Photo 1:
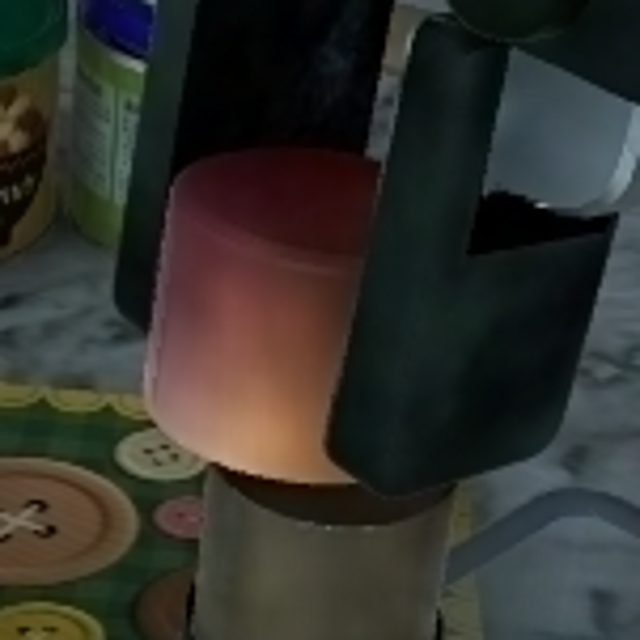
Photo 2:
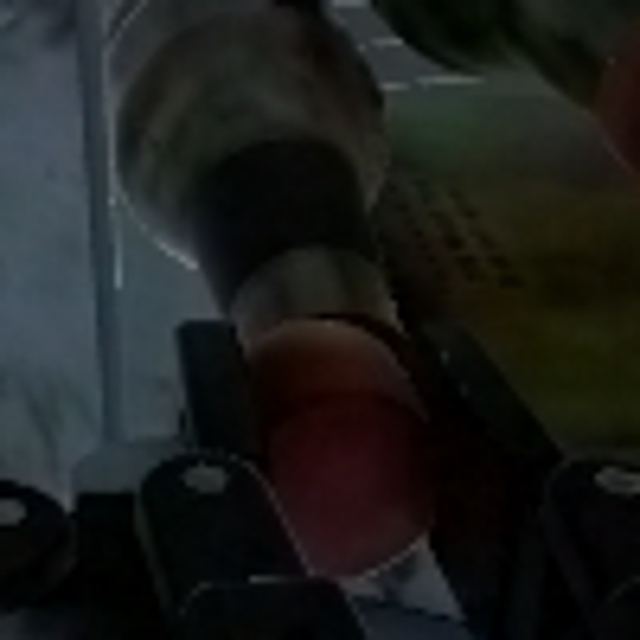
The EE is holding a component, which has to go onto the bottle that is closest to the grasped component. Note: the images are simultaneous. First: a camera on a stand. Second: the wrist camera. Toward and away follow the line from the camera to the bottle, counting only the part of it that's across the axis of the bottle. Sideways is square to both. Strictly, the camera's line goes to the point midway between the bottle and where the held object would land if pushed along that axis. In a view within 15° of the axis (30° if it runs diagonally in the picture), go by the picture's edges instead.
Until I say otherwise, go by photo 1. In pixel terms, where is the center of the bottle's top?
[336, 451]
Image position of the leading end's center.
[293, 410]
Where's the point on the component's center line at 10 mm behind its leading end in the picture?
[311, 302]
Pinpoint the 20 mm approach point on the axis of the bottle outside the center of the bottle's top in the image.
[364, 241]
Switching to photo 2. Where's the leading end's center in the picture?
[308, 410]
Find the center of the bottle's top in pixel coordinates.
[335, 385]
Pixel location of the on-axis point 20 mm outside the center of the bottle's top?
[369, 479]
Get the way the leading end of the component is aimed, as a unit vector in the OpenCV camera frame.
[0.01, -0.41, 0.91]
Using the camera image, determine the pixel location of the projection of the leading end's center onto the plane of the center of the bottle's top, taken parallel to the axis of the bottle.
[304, 398]
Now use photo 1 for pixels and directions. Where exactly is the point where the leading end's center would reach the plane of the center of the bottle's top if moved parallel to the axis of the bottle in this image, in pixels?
[290, 437]
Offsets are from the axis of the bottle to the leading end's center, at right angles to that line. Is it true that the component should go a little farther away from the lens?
No
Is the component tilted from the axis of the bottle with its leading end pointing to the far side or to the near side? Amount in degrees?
near side, 5.4°
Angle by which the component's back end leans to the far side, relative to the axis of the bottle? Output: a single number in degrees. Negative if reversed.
5.4
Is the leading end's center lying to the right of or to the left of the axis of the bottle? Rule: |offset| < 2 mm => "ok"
left
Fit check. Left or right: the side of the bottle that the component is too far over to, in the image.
Left
